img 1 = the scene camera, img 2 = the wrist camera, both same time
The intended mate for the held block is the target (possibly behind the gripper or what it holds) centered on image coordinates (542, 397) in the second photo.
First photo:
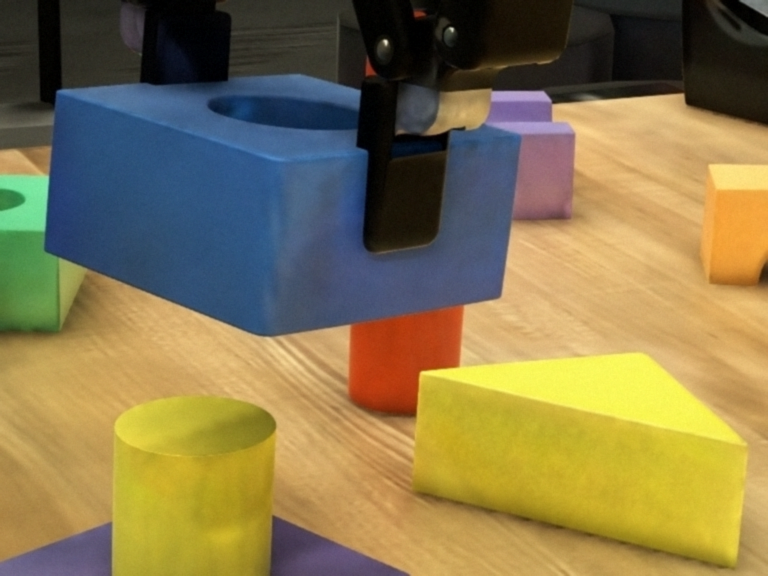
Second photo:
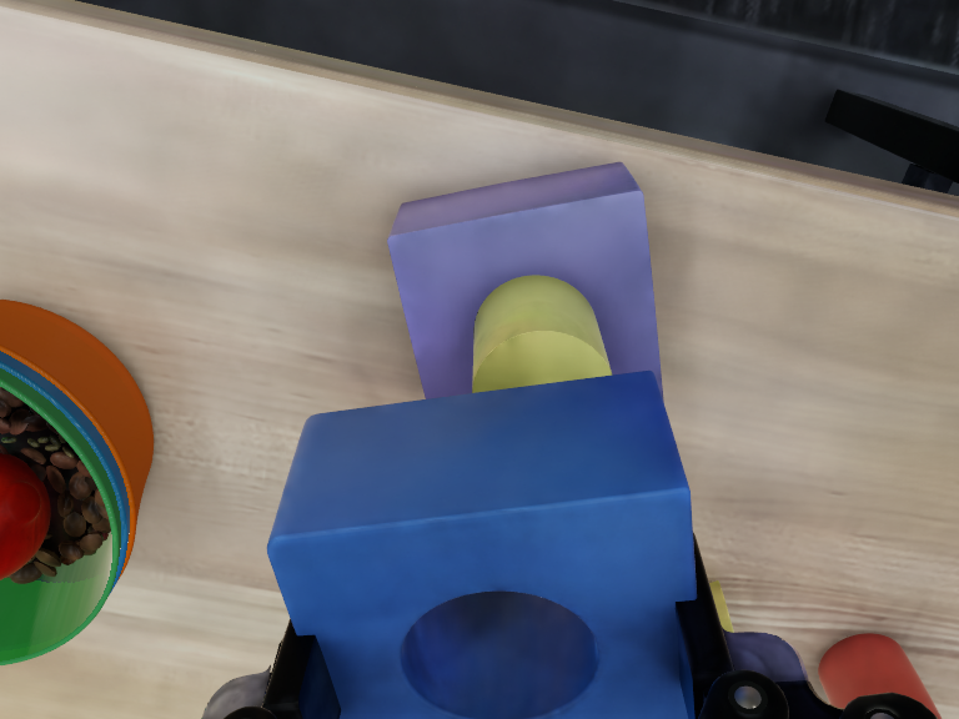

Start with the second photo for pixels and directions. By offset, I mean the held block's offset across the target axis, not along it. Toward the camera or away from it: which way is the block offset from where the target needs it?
Away
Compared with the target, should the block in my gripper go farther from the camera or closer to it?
It should go closer to the camera.
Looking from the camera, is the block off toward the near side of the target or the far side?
Far side
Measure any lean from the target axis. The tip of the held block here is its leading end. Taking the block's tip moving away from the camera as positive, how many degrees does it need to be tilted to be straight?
6°
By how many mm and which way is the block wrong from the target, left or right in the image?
12.6 mm left
